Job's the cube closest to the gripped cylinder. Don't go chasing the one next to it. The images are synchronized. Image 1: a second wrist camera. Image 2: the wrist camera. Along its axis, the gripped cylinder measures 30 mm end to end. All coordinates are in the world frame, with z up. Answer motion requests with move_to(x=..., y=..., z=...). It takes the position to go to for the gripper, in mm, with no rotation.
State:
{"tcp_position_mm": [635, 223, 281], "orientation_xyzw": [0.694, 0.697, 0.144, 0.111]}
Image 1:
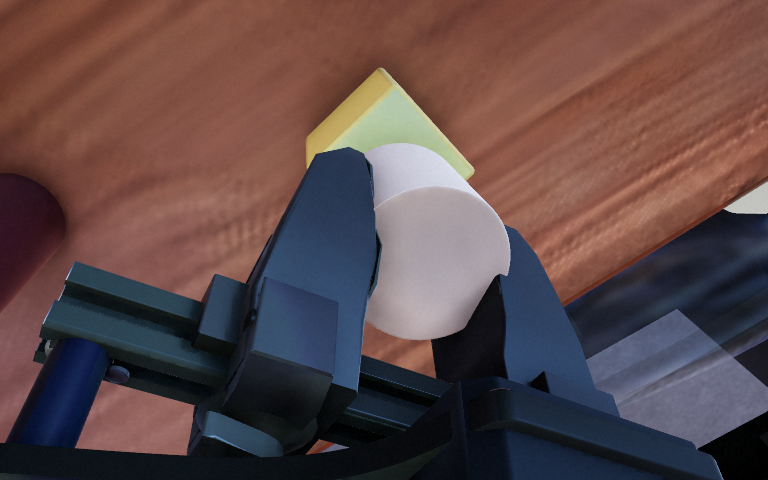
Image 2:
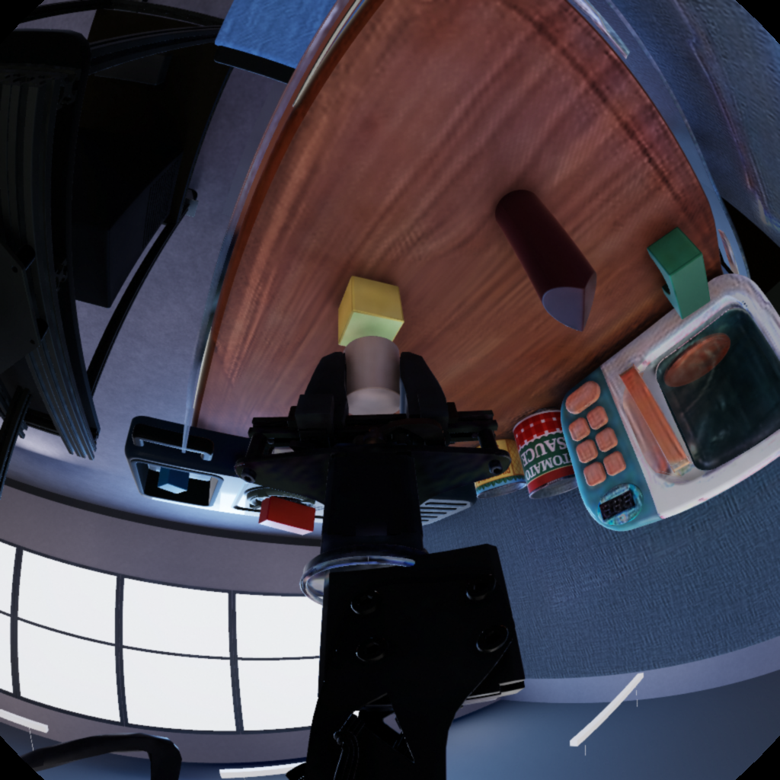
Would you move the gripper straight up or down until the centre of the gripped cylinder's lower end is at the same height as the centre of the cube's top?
move_to(x=635, y=223, z=264)
